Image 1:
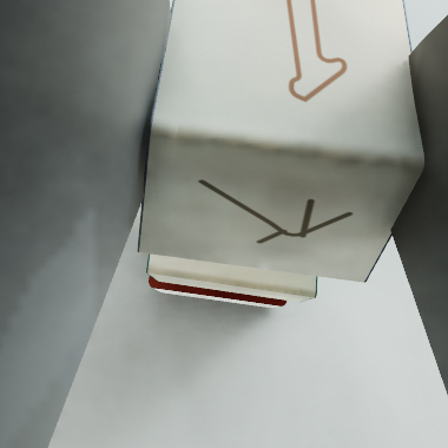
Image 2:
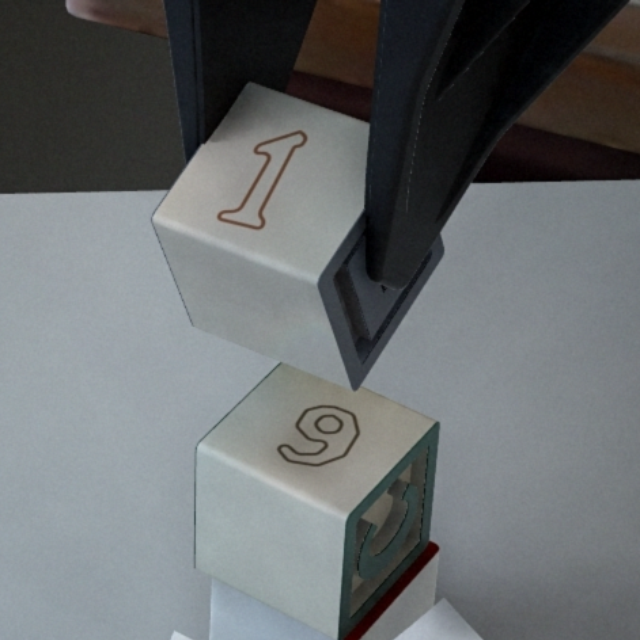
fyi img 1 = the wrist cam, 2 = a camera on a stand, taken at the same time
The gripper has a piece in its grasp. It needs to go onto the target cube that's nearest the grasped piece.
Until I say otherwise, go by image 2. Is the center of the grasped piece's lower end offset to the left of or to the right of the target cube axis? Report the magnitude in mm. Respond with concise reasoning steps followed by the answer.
Leading end at x=319, y=291, target cube at x=318, y=431
Gap along the axis ≈ 29.9 mm
Pushed straight on, it lands at x=311, y=427
Its miss has a component of 7.6 px left
Scale that way ≈ 5.95 px/mm
Offset = 7.6 / 5.95 = 1.3 mm
Answer: Left, 1.3 mm
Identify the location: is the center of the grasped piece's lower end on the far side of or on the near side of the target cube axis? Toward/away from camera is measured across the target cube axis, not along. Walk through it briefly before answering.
Leading end at x=319, y=291, target cube at x=318, y=431
Gap along the axis ≈ 29.9 mm
Pushed straight on, it lands at x=311, y=427
Its miss has a component of 3.8 px to the far side
Scale that way ≈ 3.98 px/mm
Offset = 3.8 / 3.98 = 1.0 mm
Answer: Far side
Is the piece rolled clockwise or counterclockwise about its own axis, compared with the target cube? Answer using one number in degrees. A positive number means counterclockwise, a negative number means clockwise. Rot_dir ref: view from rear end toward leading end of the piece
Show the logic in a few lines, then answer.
Across its leading end, its midline runs from x=240, y=260 to x=401, y=322
Matched to the target cube, that would run from x=241, y=258 to x=400, y=324
So it's rolled about 1° counterclockwise
Answer: 1
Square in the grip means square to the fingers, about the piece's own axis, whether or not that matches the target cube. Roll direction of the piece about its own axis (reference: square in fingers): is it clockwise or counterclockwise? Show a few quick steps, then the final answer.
Across its leading end, its midline runs from x=240, y=260 to x=401, y=322
Square in the fingers, that would run from x=241, y=258 to x=399, y=325
So it's rolled about 2° counterclockwise
Answer: Counterclockwise
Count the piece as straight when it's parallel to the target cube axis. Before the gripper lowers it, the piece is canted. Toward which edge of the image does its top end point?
Left
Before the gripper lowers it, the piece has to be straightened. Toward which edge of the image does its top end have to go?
Right
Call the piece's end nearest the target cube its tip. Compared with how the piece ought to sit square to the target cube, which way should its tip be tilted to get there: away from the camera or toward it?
Toward it
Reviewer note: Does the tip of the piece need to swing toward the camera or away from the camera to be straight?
The tip needs to swing 16° toward the camera.
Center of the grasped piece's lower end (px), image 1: x=255, y=165
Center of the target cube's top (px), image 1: x=240, y=192
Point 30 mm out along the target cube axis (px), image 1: x=245, y=162
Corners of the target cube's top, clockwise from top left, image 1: x=172, y=100, x=325, y=121, x=317, y=298, x=144, y=273
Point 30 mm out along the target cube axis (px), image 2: x=327, y=294
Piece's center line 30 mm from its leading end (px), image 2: x=285, y=181
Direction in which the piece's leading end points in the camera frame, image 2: [0.22, 0.53, 0.82]
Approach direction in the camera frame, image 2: [-0.01, 0.75, 0.66]
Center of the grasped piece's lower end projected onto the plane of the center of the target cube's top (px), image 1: x=248, y=194
